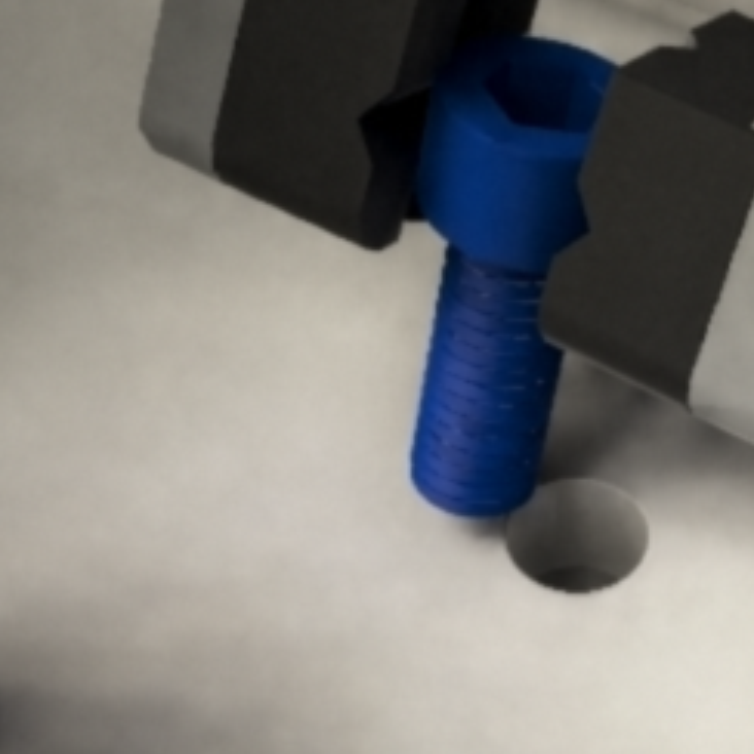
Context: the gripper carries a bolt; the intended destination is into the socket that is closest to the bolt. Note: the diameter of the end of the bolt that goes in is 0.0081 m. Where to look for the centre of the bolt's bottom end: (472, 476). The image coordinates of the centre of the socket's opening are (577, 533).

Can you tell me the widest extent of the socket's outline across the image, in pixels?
140 px
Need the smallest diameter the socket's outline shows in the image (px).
110 px
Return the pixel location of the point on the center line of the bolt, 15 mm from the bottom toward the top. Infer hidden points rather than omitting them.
(509, 284)
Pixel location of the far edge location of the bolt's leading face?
(470, 435)
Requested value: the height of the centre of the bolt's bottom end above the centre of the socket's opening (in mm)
2 mm
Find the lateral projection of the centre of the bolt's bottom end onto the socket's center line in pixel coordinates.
(577, 514)
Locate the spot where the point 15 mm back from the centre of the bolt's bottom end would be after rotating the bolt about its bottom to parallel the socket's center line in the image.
(464, 314)
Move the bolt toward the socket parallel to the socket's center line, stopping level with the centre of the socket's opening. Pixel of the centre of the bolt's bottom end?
(473, 496)
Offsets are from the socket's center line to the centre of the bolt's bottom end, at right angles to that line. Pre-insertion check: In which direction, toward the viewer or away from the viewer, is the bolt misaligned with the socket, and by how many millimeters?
Away from the viewer, 3 mm
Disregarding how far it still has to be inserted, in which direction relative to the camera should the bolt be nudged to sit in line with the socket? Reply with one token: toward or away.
toward
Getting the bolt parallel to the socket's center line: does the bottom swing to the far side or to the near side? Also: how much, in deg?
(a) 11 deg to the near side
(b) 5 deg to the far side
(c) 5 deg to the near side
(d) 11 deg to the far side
d
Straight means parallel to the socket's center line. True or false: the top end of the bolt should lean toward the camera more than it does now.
True
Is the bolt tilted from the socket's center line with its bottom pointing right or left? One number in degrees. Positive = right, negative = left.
-10
